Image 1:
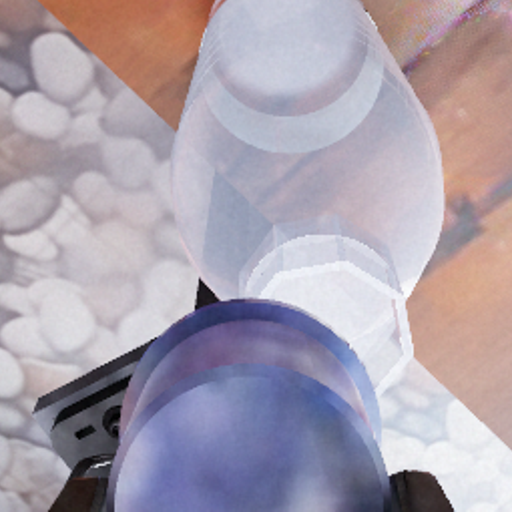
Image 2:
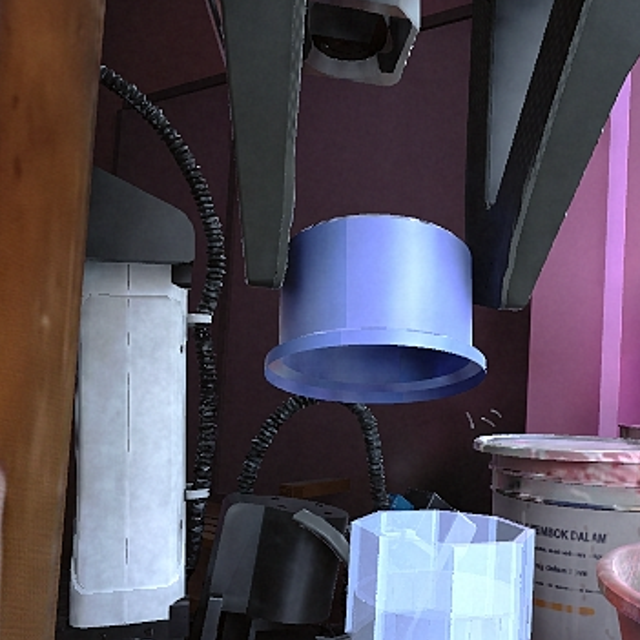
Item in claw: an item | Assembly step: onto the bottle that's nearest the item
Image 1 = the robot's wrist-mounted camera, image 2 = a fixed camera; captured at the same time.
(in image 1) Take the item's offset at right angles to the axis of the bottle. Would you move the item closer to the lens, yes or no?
No
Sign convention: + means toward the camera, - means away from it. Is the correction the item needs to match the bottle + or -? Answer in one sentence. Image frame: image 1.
The correction is -.
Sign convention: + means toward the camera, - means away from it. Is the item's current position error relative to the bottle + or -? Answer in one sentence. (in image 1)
The error is +.
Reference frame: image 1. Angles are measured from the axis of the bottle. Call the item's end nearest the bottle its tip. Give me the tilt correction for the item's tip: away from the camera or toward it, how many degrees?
Toward the camera, 15°
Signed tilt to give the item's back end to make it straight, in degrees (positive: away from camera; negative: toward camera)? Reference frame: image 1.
+15°
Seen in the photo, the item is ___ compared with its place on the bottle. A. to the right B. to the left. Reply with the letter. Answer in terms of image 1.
B
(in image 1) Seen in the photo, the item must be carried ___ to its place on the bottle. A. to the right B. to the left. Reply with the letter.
A
